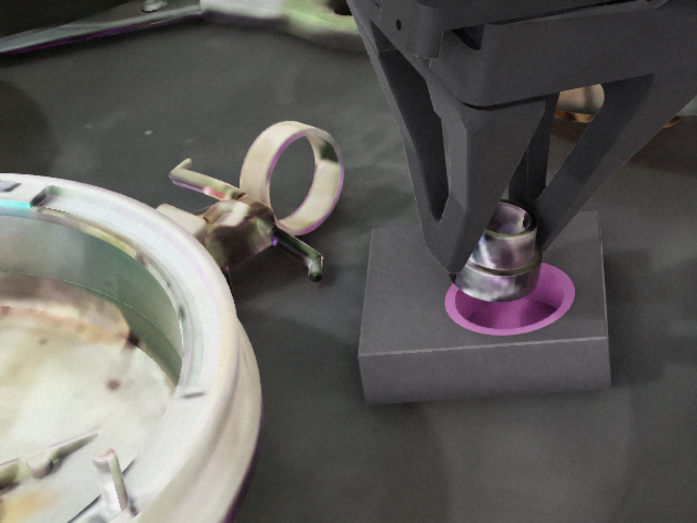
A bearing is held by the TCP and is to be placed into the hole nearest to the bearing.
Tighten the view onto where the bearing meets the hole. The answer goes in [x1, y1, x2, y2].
[330, 150, 600, 420]
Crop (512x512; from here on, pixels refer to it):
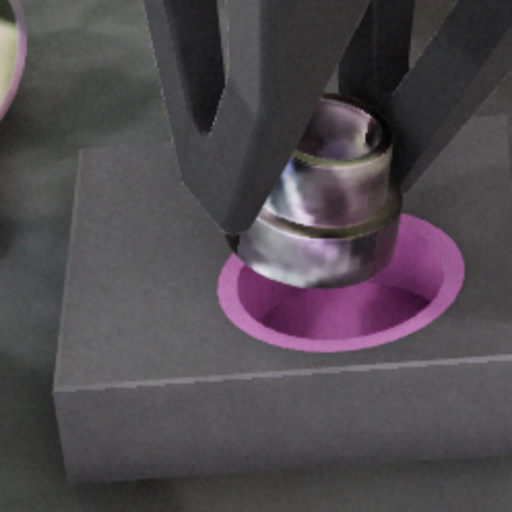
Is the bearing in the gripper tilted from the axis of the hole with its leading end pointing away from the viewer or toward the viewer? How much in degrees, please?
away, 2.3°
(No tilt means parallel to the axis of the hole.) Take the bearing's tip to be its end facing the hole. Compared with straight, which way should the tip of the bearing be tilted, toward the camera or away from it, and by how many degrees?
Toward the camera, 2.3°
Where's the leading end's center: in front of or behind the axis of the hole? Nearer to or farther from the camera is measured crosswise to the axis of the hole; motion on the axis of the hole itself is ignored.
behind
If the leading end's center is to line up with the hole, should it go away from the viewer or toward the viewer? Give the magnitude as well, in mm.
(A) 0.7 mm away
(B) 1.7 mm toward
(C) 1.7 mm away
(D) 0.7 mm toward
B
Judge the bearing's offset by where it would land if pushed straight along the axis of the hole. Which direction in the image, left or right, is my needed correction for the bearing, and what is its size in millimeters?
Right, 3.7 mm
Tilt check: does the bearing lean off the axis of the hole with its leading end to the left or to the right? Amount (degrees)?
left, 13.1°
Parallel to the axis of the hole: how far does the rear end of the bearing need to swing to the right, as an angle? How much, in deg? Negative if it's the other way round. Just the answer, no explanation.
-13.1
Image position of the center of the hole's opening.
x=340, y=277
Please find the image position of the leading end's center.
x=309, y=238
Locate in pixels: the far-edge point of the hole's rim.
x=333, y=219
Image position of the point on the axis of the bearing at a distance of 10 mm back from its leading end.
x=318, y=180
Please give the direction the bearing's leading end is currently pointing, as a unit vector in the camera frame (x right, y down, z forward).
[-0.09, 0.81, 0.58]
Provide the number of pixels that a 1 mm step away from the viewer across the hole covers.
4.0
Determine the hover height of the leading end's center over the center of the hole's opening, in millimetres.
6.2 mm
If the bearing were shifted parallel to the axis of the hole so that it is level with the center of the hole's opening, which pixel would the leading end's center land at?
x=313, y=274
